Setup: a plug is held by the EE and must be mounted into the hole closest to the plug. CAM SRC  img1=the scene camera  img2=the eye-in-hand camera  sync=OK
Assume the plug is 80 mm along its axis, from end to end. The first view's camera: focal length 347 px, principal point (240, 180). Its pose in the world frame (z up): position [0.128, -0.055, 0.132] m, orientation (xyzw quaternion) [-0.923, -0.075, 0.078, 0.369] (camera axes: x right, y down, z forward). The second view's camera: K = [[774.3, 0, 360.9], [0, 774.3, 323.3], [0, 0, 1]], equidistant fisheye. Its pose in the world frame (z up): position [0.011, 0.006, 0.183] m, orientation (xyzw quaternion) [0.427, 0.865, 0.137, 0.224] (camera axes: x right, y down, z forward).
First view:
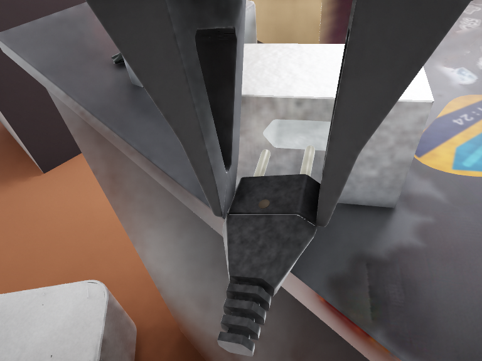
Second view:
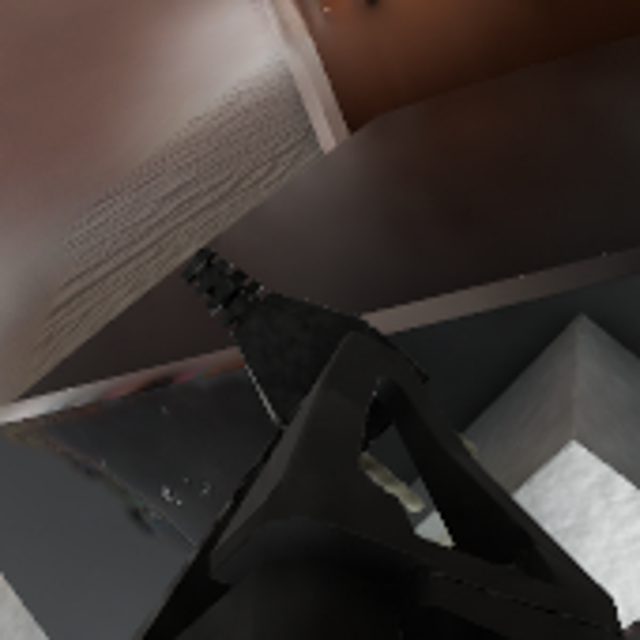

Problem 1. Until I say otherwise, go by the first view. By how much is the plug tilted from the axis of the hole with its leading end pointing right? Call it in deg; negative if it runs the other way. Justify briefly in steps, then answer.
Leading end at (288, 148)
50 mm back along its center line: (260, 252)
If it were straight, that would be at (271, 251)
The difference has a component of 11.2 px left
At about 3.12 px/mm, that's 11.2 / 3.12 = 3.6 mm
Its rear end leans asin(3.6 / 50) = 4° that way, so its leading end points right
So: +4
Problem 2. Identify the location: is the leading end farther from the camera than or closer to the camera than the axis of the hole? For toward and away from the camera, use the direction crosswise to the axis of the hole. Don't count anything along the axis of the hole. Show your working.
The first view: leading end at (288, 148), hole at (305, 135)
The second view: leading end at (448, 484), hole at (441, 519)
Let g be the gap along the axis, d the offset away from the first view's camera, and s the offset to the right in the first view
s ≈ -6.1 mm
In the first view it looks 6.1 mm out along the axis: 0.63 g + 0.78 d + 0.03 s = 6.1
In the second view it looks 3.5 mm out along the axis: 0.96 g + 0.2 d + 0.19 s = 3.5
Solving: g = 3.8 mm, d = 5.0 mm
So: farther
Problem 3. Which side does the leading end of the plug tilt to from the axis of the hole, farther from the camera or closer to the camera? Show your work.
If it were straight, the plug would be seen about 41° from end-on
It's seen about 44° from end-on
Its rear end leans 44 - 41 = 3° farther from the camera, so its leading end points closer to the camera
So: closer
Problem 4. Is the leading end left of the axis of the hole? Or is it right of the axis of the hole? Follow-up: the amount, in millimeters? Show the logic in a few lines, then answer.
Leading end at (288, 148), hole at (305, 135)
Gap along the axis ≈ 3.8 mm
Pushed straight in, it lands at (289, 143)
Its miss has a component of 14.9 px left
Scale that way ≈ 2.43 px/mm
Offset = 14.9 / 2.43 = 6.1 mm
So: left, 6.1 mm
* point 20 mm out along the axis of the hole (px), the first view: (301, 169)
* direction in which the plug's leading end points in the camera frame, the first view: [0.26, -0.73, 0.63]
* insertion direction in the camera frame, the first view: [0.20, -0.72, 0.67]
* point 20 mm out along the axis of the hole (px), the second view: (375, 472)
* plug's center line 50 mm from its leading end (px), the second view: (290, 347)
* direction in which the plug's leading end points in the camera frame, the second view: [0.75, 0.66, 0.05]
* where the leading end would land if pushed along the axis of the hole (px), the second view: (460, 492)
